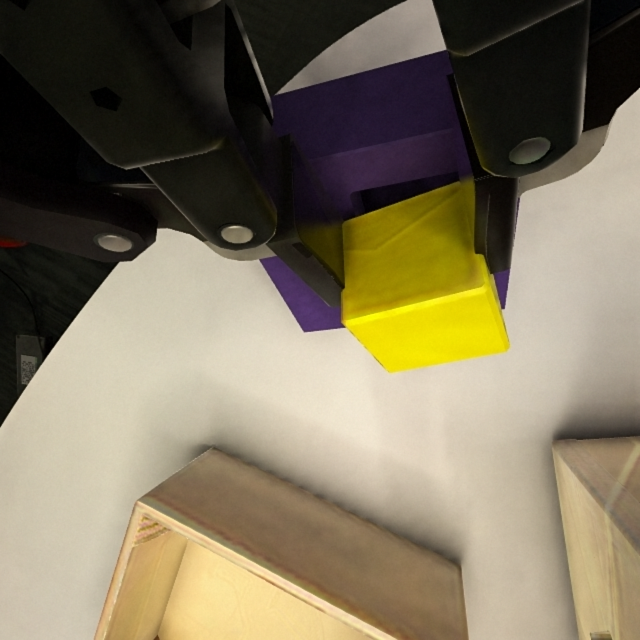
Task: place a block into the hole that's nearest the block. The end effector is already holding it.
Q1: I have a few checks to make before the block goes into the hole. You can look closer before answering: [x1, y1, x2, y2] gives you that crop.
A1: [290, 90, 560, 360]
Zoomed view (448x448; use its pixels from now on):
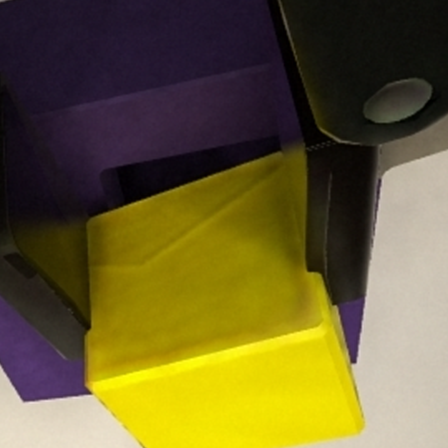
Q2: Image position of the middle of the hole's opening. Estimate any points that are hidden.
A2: (217, 221)
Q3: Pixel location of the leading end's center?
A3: (209, 243)
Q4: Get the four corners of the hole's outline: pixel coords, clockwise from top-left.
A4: (97, 170), (328, 125), (321, 266), (133, 294)
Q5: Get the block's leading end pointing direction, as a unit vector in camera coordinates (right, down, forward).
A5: [0.03, -0.85, 0.52]
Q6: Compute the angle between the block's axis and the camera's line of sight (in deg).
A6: 49 degrees
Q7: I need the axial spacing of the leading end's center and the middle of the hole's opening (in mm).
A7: 5 mm
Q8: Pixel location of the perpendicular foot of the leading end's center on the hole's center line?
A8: (219, 243)
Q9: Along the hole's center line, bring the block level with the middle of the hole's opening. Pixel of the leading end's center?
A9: (207, 221)
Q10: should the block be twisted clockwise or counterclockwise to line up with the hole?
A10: clockwise
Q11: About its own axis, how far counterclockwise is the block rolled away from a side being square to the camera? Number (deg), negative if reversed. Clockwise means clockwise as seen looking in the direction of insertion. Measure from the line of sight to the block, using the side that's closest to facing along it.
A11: +13
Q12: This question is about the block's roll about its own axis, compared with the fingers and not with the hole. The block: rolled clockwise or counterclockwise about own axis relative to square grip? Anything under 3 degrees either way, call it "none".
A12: Counterclockwise
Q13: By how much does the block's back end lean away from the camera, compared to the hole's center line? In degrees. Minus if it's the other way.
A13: +1
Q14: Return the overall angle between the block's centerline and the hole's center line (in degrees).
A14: 1 degree
